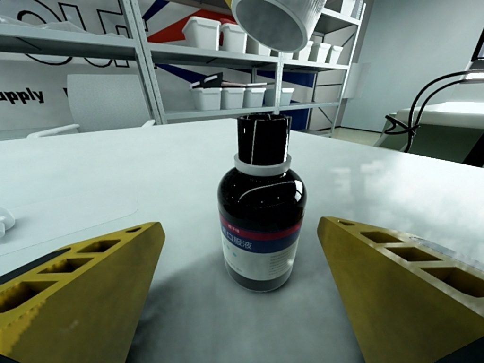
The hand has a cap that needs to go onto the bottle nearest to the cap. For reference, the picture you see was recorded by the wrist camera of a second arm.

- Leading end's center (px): [269, 29]
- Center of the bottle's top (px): [263, 116]
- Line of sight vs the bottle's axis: 84°
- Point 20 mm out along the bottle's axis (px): [266, 58]
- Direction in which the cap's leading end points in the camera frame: [-0.37, 0.86, 0.36]
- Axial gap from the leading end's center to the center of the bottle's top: 27.6 mm
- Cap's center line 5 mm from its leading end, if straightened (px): [270, 8]
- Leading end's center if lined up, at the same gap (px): [267, 31]
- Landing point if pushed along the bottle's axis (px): [265, 117]
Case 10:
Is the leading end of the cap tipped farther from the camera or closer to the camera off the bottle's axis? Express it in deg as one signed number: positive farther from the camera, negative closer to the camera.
-9
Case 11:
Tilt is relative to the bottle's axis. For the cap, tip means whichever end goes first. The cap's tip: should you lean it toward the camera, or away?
away
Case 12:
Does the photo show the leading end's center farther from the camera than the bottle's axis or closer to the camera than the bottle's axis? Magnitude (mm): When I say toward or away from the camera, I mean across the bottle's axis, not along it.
Hard to tell from this view: somewhere between 13.0 mm closer and 3.0 mm farther. A closer look or another angle would help.
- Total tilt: 24°
